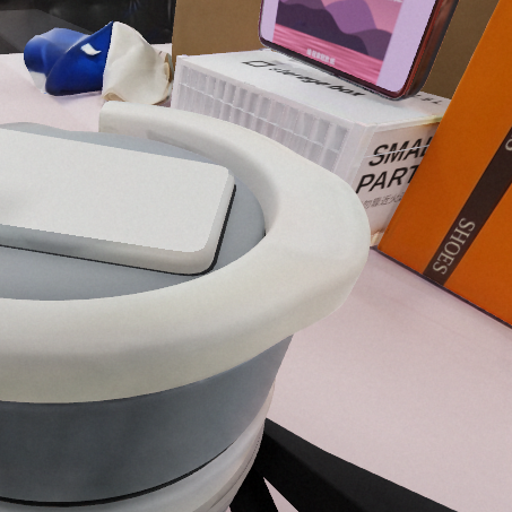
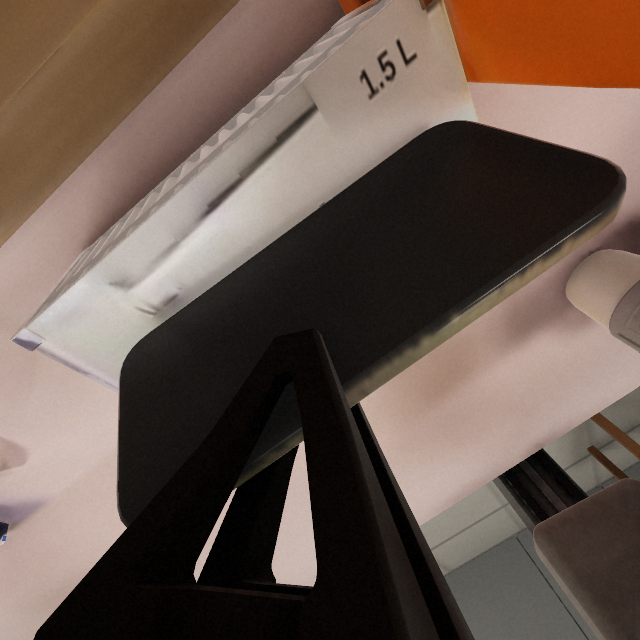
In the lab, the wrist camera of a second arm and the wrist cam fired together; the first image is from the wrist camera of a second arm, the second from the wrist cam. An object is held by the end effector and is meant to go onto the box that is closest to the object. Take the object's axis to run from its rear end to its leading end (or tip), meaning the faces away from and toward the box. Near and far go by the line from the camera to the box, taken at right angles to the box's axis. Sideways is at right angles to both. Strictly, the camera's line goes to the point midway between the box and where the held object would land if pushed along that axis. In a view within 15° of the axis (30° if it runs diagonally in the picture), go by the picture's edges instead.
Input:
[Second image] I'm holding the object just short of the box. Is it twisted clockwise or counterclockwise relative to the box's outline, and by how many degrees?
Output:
Clockwise, 5 degrees.
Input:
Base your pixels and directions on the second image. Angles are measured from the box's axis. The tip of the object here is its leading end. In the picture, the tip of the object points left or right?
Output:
left
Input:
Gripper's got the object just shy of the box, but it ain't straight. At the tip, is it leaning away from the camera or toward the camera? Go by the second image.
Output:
Toward
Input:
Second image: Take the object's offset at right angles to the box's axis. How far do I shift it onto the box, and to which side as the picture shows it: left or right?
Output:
4.8 mm to the left
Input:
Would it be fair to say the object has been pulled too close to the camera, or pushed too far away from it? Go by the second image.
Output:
pulled
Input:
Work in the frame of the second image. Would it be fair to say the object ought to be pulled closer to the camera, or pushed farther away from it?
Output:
pushed
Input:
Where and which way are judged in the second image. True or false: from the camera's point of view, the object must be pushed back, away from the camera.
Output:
True
